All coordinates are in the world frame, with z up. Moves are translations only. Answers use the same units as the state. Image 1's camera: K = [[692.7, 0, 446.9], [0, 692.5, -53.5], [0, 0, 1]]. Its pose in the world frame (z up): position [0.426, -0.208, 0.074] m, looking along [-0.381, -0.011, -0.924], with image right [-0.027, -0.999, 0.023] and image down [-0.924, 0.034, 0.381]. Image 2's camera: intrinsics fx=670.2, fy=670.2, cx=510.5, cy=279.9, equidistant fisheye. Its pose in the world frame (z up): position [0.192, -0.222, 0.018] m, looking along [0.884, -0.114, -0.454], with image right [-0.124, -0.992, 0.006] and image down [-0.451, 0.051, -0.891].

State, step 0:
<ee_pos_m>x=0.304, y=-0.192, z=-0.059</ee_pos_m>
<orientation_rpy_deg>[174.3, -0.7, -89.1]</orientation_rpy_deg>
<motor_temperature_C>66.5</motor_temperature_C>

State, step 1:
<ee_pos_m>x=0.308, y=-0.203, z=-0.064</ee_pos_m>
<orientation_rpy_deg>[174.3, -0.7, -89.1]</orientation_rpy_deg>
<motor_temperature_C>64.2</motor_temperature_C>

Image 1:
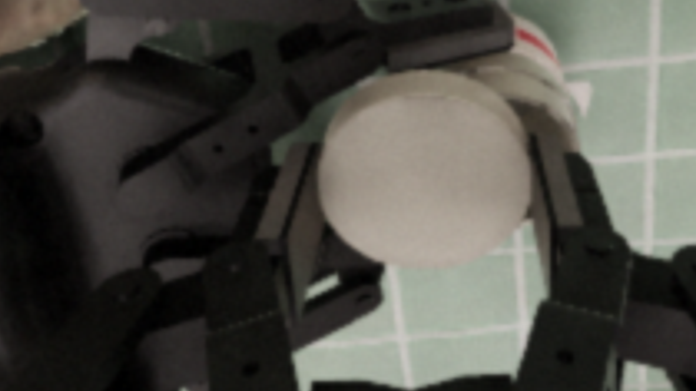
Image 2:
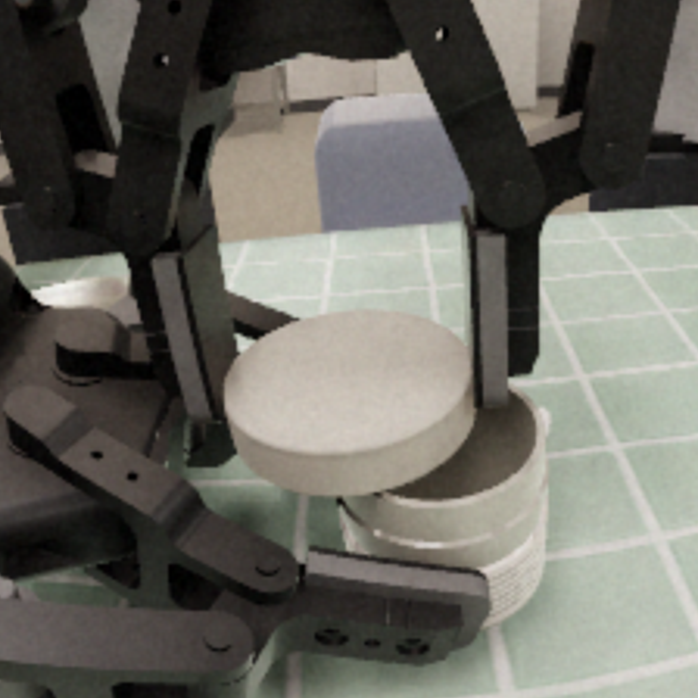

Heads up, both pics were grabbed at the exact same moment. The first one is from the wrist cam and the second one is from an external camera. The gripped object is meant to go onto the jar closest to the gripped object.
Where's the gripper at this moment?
x=0.308, y=-0.203, z=-0.064

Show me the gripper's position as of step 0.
x=0.304, y=-0.192, z=-0.059

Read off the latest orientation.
[174.3, -0.7, -89.1]
